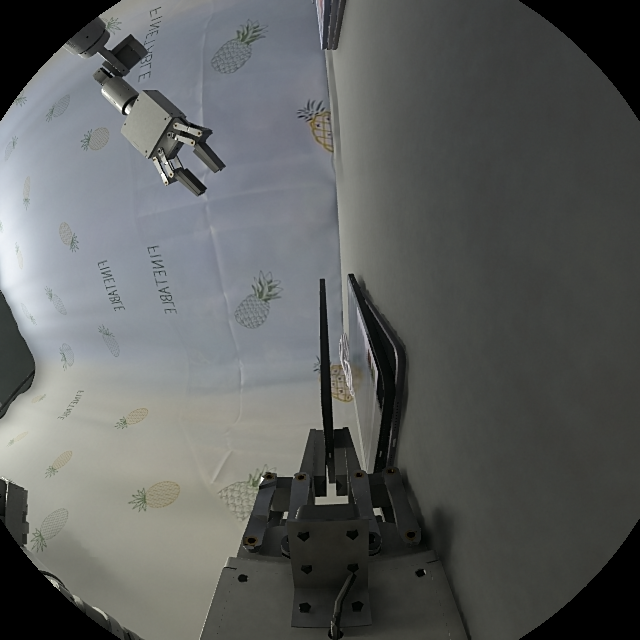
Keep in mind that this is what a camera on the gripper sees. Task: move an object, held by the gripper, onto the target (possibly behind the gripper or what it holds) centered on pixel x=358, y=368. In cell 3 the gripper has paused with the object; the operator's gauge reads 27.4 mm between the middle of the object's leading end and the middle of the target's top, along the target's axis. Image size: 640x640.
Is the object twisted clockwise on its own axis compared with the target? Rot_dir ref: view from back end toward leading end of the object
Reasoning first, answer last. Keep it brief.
Across its leading end, its midline runs from [327, 314] to [332, 412]
Matched to the target, that would run from [327, 313] to [332, 414]
So it's rolled about 3° clockwise
Answer: Yes
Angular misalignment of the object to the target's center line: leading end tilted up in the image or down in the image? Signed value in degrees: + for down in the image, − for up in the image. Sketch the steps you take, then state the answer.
Leading end at [330, 371]
10 mm back along its center line: [320, 372]
If it were straight, that would be at [320, 372]
The difference has a component of 0.1 px up in the image
At about 0.98 px/mm, that's 0.1 / 0.98 = 0.1 mm
Its back end leans asin(0.1 / 10) = 1° that way, so its leading end points down in the image
Answer: 1
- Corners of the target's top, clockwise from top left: [346, 270], [385, 385], [369, 492], [349, 362]
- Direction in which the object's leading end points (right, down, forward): [1.00, -0.06, -0.03]
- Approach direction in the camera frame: [1.00, -0.07, -0.03]
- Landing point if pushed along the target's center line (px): [357, 369]
